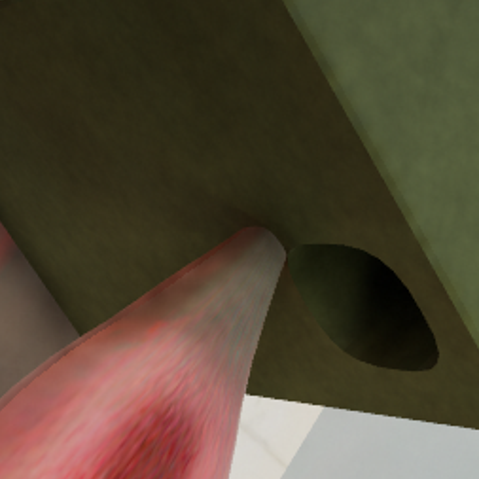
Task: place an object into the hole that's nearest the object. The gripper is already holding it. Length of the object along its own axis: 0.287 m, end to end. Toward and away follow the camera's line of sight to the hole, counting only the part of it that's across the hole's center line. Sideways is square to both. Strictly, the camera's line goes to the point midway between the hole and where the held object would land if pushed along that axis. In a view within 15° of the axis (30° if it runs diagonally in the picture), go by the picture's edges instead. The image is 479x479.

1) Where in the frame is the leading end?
(262, 243)
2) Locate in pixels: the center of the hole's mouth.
(360, 308)
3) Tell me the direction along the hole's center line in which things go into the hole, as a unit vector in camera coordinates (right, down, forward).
[0.65, -0.60, 0.46]
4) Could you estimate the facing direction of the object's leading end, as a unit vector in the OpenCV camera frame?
[0.51, -0.66, 0.55]
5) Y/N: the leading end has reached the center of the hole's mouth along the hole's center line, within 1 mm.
Yes
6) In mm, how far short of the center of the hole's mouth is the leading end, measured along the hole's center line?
0.5 mm
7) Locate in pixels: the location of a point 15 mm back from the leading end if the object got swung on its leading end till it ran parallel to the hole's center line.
(138, 357)
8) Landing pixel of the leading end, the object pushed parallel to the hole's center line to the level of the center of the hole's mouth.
(266, 240)
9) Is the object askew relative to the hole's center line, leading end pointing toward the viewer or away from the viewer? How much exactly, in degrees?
6 degrees away
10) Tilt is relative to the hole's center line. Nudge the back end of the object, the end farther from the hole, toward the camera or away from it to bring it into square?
Away from it
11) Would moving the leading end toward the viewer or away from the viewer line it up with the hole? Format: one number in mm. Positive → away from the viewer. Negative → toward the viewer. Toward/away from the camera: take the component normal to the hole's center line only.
-3.7
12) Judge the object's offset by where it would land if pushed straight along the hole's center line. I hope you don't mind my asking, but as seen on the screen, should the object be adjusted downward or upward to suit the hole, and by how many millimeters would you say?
Downward, 9.5 mm
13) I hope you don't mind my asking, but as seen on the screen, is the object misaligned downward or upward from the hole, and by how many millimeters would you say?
Upward, 9.5 mm
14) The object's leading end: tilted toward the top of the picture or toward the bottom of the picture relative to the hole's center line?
Up
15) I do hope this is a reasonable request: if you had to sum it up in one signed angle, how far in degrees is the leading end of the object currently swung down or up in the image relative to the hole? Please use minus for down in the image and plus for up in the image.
+8°
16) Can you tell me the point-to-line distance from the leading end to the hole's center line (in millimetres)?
10.2
